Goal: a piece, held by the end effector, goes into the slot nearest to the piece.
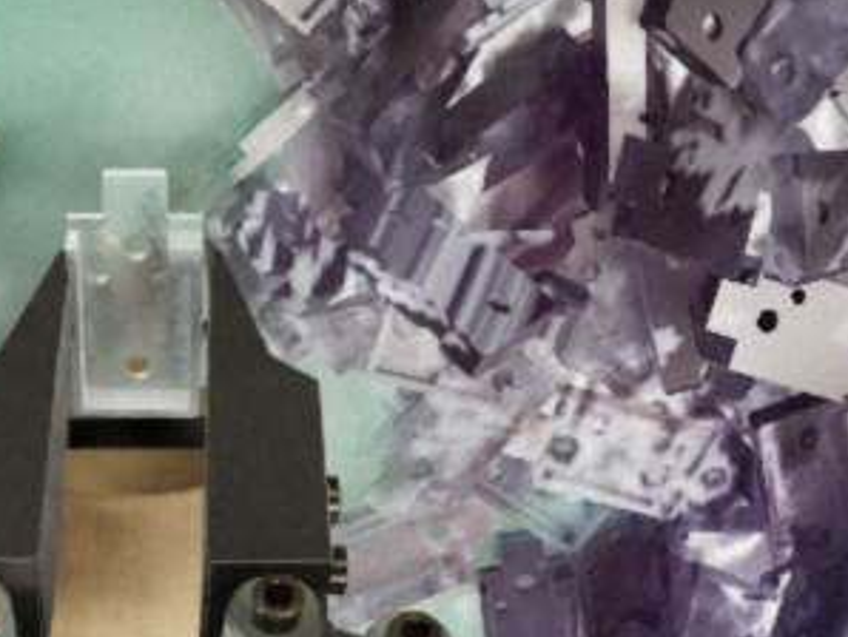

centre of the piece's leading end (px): (136, 403)
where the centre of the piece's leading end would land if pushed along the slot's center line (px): (137, 431)
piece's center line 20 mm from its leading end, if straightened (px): (132, 275)
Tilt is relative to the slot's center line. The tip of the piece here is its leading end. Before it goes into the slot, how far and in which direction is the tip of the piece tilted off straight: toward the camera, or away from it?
16° away from the camera
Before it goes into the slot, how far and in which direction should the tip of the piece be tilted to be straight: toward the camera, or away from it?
16° toward the camera
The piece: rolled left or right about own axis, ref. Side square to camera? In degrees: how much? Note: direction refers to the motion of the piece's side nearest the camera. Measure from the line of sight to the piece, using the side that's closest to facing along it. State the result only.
3° left
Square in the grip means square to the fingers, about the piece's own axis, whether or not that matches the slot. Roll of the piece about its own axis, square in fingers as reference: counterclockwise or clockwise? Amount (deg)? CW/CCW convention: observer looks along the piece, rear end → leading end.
2° clockwise
